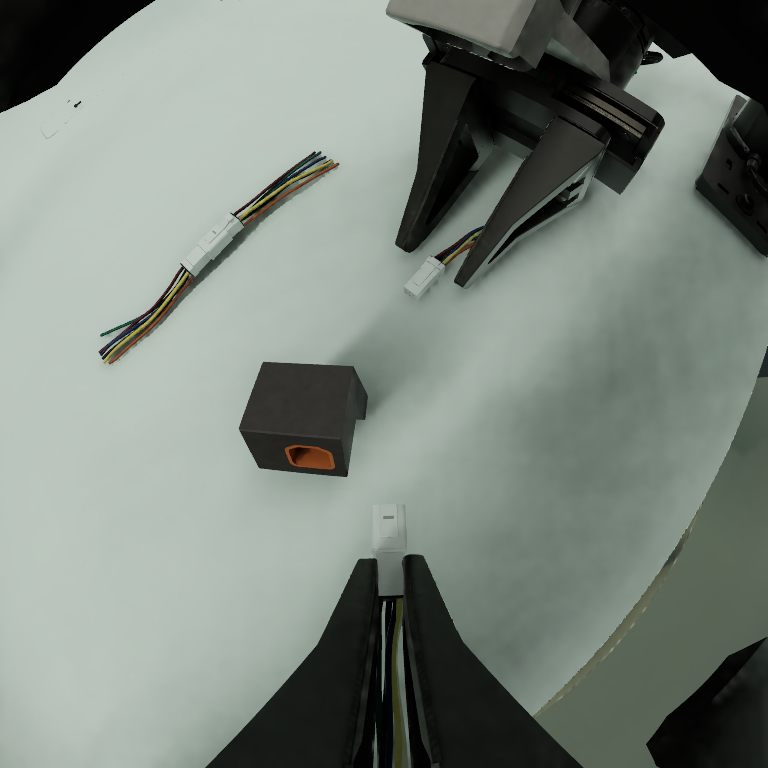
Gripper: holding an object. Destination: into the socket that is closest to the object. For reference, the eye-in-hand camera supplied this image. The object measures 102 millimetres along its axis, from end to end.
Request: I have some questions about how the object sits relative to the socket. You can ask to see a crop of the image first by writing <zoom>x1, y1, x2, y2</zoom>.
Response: <zoom>160, 360, 500, 700</zoom>
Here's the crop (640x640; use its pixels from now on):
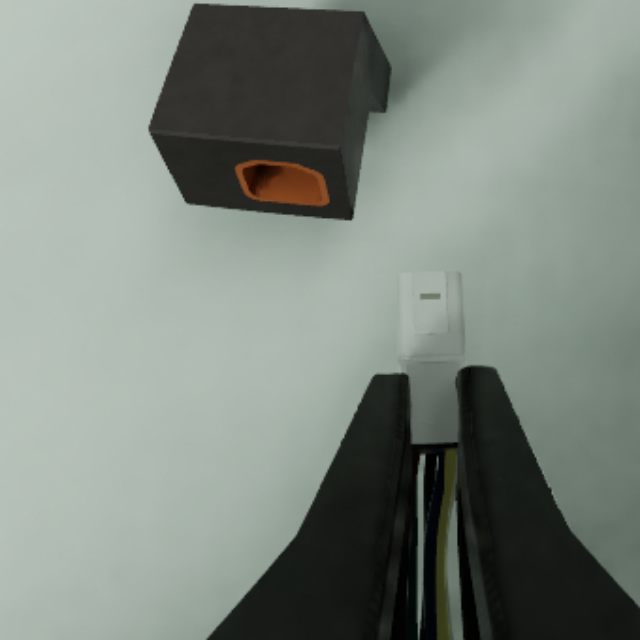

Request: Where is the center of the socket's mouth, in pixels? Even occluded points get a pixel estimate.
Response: (282,185)

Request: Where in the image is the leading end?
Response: (429,281)

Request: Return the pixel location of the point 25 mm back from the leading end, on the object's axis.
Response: (435,440)

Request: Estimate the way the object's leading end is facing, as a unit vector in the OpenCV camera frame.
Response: [-0.03, -0.77, 0.64]

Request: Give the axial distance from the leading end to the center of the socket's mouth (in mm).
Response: 9.5

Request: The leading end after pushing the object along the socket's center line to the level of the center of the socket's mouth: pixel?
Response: (434,227)

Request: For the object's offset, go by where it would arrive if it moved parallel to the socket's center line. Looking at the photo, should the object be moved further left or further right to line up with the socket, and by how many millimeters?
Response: Further left, 24.4 mm

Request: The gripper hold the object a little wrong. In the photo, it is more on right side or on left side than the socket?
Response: Right side

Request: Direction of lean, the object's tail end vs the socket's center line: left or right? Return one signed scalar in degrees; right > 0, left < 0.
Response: +6

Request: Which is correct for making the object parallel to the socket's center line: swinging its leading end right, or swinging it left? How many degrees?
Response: 6° right

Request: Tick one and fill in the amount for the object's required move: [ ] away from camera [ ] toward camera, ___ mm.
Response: Toward camera, 6.4 mm

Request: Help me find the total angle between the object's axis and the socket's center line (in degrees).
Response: 6
